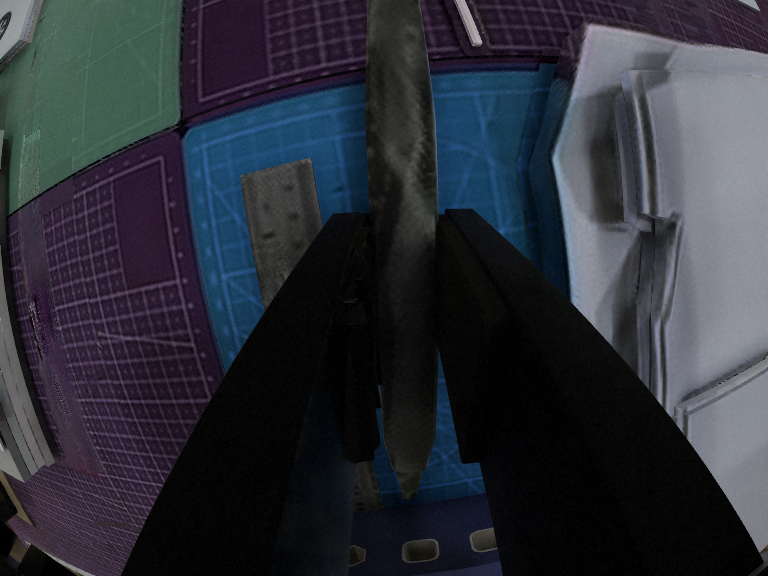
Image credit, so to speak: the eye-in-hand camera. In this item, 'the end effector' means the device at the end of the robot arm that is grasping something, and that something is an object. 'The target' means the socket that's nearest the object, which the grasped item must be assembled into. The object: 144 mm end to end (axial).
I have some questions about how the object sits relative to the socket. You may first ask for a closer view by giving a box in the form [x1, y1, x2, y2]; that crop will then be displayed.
[270, 326, 520, 576]
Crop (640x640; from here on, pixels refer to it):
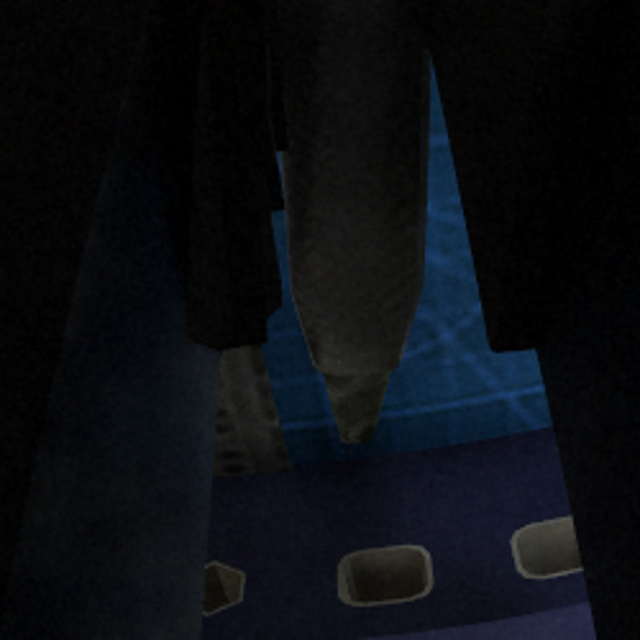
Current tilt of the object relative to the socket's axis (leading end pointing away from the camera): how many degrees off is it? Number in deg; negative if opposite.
9
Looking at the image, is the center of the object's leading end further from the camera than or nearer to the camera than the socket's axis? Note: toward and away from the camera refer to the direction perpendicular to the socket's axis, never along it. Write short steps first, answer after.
Leading end at (357, 441), socket at (384, 575)
Gap along the axis ≈ 31.7 mm
Pushed straight in, it lands at (385, 584)
Its miss has a component of 9.6 px nearer to the camera
Scale that way ≈ 4.96 px/mm
Offset = 9.6 / 4.96 = 1.9 mm
Answer: Nearer
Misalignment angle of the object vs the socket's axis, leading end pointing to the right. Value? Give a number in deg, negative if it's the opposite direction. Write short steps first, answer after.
Leading end at (357, 441)
50 mm back along its center line: (352, 106)
If it were straight, that would be at (289, 82)
The difference has a component of 55.7 px to the right
At about 10.19 px/mm, that's 55.7 / 10.19 = 5.5 mm
Its tail end leans asin(5.5 / 50) = 6° that way, so its leading end points to the left
Answer: -6
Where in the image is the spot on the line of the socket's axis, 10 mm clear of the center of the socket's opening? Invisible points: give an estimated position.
(376, 535)
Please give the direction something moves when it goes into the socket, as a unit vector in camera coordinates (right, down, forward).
[0.17, 0.97, 0.15]
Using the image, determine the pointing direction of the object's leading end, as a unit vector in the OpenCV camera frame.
[0.05, 0.96, 0.29]
